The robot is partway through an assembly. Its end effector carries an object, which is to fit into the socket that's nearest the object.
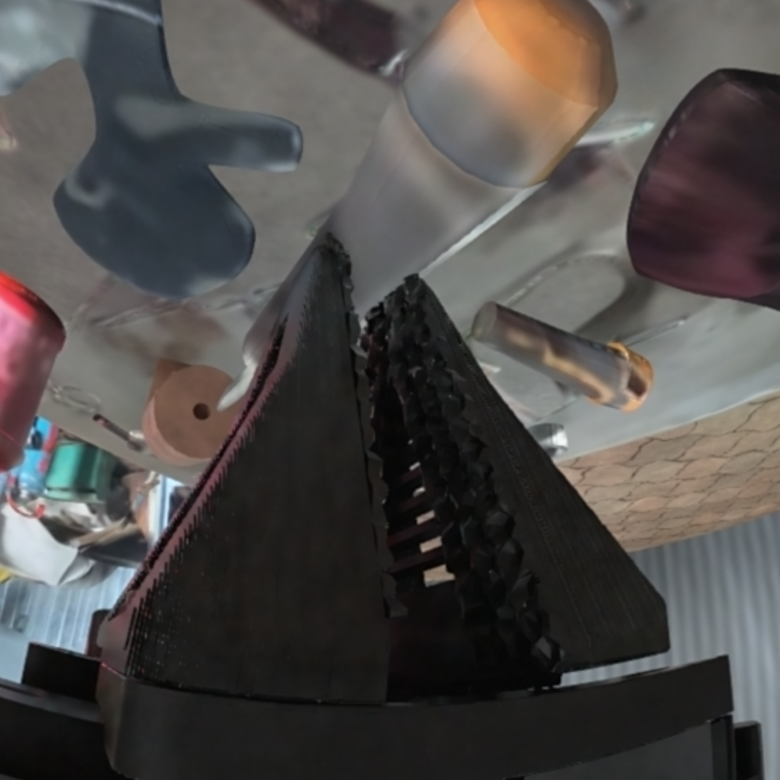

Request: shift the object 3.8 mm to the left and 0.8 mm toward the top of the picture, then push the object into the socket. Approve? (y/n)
No. Swing the object's back end 5 deg toward the bottom of the picture, pivoting on its leading end. Then make that move, and guide it straight in.
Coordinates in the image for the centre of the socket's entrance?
(201, 411)
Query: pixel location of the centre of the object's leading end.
(219, 408)
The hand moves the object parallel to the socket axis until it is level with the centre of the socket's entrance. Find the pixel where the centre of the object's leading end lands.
(210, 414)
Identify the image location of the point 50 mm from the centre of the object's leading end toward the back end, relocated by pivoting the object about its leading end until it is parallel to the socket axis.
(251, 385)
